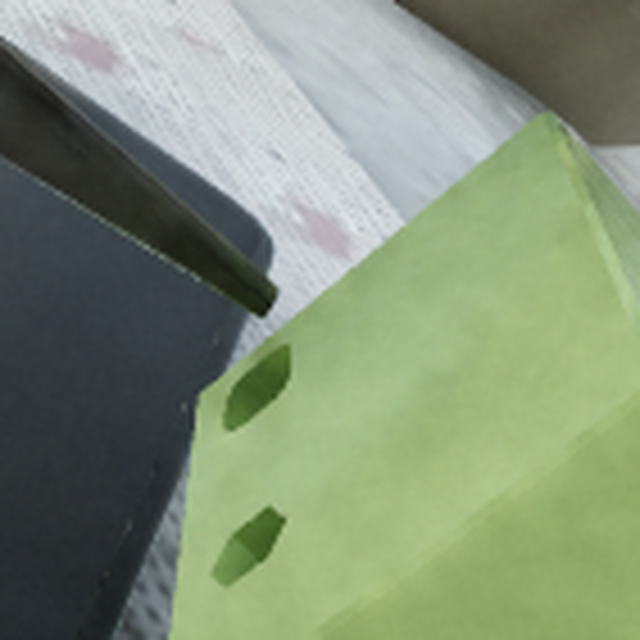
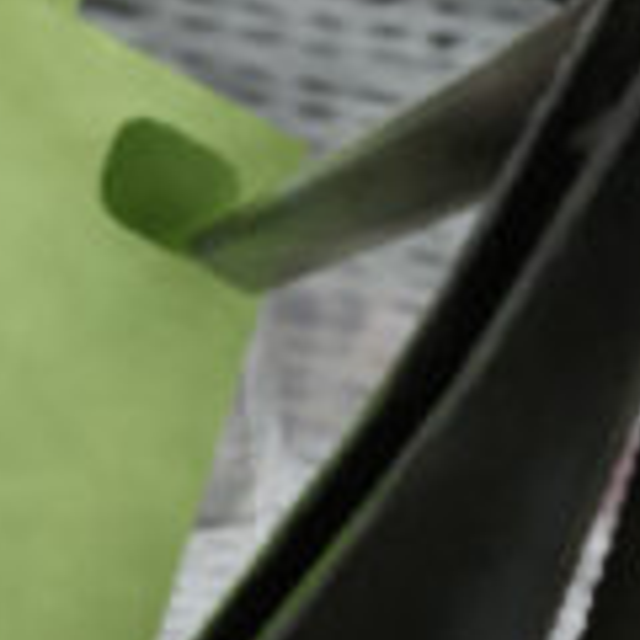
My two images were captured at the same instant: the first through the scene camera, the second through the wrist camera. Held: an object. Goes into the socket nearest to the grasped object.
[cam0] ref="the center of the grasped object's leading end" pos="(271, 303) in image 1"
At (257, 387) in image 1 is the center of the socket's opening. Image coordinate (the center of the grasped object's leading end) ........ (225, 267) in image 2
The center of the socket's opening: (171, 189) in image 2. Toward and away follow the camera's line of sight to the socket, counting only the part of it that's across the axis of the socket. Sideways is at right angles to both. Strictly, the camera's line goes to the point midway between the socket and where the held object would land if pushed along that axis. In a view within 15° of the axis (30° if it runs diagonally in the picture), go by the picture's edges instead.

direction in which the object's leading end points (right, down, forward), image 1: [0.80, 0.58, 0.14]
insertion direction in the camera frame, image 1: [0.68, 0.64, 0.35]
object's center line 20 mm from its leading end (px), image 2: (489, 130)
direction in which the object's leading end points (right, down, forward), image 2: [-0.78, 0.40, 0.47]
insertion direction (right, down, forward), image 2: [-0.66, 0.33, 0.67]
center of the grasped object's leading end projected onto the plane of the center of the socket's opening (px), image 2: (192, 283)
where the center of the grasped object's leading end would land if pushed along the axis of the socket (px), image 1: (302, 333)
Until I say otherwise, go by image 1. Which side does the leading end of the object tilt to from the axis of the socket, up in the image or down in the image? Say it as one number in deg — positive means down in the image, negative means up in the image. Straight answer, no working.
-7
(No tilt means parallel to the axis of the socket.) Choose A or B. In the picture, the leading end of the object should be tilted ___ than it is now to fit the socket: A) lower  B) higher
A
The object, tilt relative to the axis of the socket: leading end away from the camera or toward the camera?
toward
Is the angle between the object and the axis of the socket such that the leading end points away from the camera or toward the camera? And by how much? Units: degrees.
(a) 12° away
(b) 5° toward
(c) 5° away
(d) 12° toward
d
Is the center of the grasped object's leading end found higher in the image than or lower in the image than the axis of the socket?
higher
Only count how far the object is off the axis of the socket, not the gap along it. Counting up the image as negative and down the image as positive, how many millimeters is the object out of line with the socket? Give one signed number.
-5.3 mm
